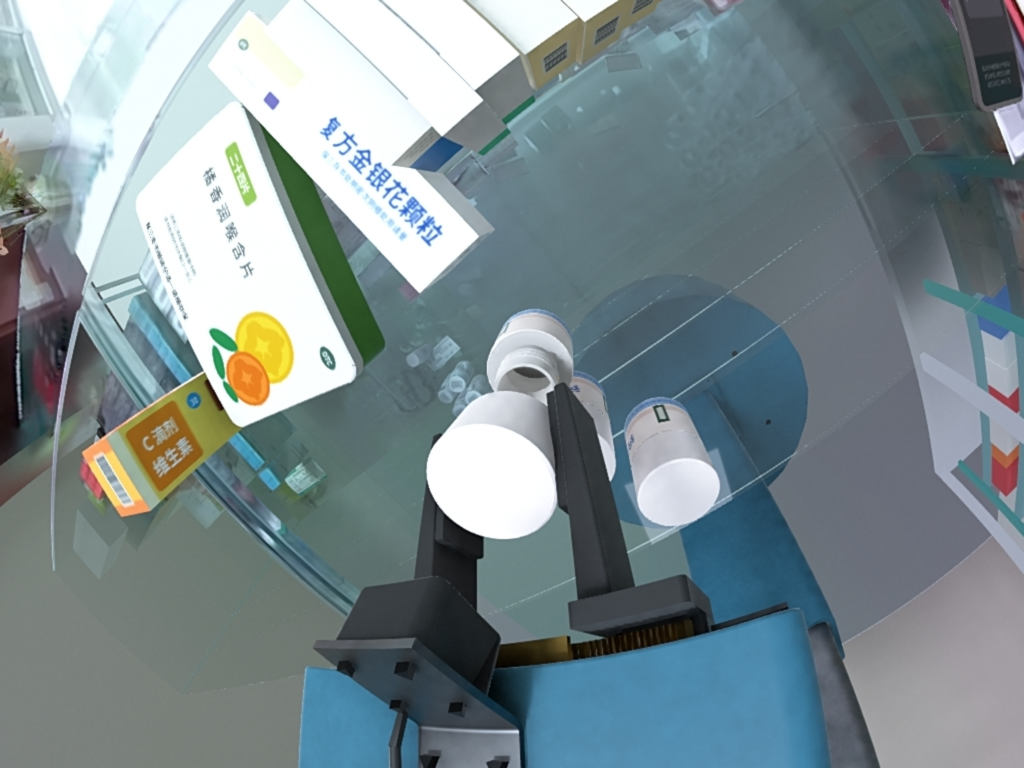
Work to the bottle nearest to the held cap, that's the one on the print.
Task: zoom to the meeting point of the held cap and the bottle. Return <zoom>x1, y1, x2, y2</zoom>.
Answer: <zoom>410, 360, 600, 550</zoom>
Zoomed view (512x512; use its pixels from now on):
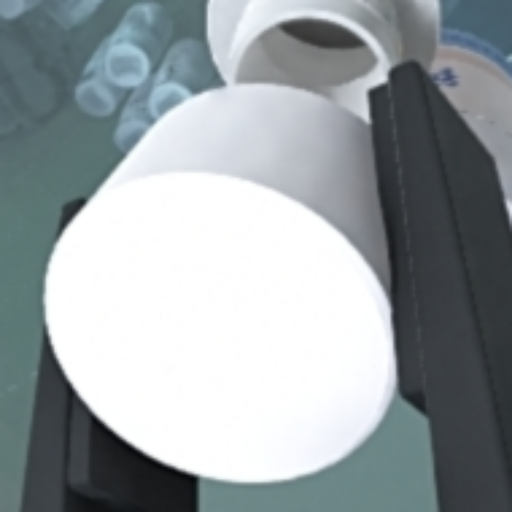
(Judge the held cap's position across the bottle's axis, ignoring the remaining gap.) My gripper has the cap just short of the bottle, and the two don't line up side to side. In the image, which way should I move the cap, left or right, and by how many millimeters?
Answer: Right, 0.7 mm
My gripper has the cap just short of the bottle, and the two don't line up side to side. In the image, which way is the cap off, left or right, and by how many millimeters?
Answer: Left, 0.7 mm
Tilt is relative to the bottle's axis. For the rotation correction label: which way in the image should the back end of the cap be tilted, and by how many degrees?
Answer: Right, 8°
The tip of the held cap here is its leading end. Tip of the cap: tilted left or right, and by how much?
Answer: Right by 8°
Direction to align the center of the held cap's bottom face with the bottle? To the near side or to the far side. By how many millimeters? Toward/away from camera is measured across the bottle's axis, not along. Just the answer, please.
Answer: near side, 2.9 mm
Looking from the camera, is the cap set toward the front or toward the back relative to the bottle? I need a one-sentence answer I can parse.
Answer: It is set toward the back.
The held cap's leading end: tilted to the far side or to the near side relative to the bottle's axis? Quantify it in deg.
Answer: far side, 2°
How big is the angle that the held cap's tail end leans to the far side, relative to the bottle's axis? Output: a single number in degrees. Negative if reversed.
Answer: -2
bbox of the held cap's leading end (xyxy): [123, 83, 429, 362]
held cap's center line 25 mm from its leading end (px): (217, 336)
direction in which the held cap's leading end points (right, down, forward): [0.24, -0.34, 0.91]
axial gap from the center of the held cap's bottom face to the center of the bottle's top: 37.6 mm
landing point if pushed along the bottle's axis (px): (302, 103)
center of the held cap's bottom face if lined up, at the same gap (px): (282, 213)
